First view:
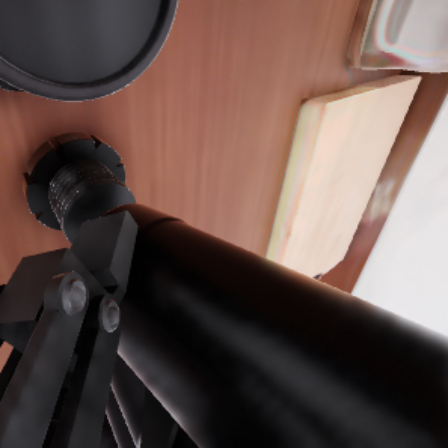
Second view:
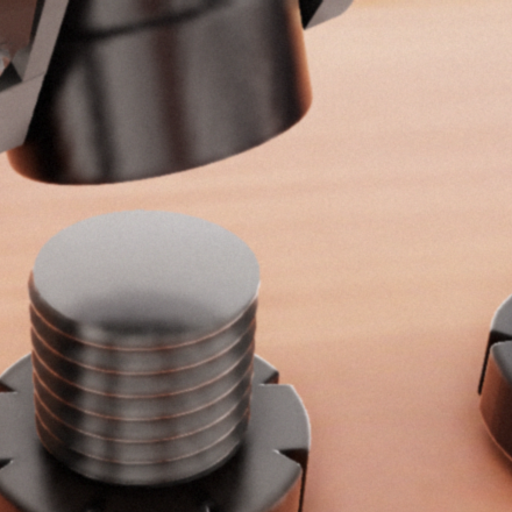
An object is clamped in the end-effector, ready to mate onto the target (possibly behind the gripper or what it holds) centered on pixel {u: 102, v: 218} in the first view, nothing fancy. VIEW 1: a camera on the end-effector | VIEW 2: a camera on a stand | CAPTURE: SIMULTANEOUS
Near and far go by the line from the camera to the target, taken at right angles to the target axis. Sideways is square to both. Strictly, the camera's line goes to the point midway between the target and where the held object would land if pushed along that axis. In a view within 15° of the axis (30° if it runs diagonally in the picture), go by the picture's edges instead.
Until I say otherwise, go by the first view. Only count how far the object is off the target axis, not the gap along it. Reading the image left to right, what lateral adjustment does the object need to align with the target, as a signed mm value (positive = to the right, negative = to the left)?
+3 mm
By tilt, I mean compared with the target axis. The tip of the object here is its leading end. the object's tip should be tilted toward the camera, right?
yes
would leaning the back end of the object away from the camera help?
yes
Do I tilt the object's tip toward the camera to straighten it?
Yes.
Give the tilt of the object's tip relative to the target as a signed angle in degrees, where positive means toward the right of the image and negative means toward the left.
-15°
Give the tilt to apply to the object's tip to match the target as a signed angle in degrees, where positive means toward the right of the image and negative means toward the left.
+15°
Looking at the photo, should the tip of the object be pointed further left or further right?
It should be pointed further right.
